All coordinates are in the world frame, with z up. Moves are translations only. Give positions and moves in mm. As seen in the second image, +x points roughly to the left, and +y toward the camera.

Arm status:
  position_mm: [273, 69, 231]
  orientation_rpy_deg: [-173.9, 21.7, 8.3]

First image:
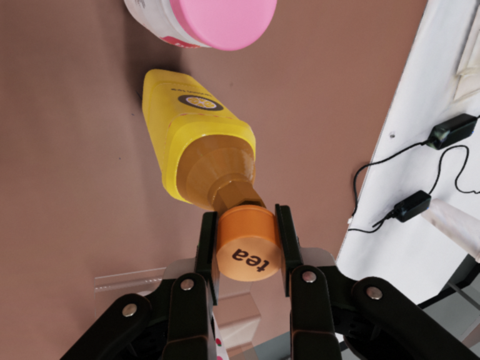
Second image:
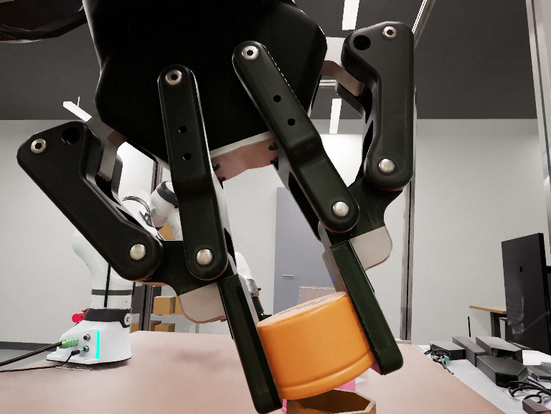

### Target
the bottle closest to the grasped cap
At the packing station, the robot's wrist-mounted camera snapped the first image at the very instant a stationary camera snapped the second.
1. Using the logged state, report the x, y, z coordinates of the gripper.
[273, 69, 231]
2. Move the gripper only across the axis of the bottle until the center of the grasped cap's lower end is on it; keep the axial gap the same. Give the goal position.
[271, 68, 231]
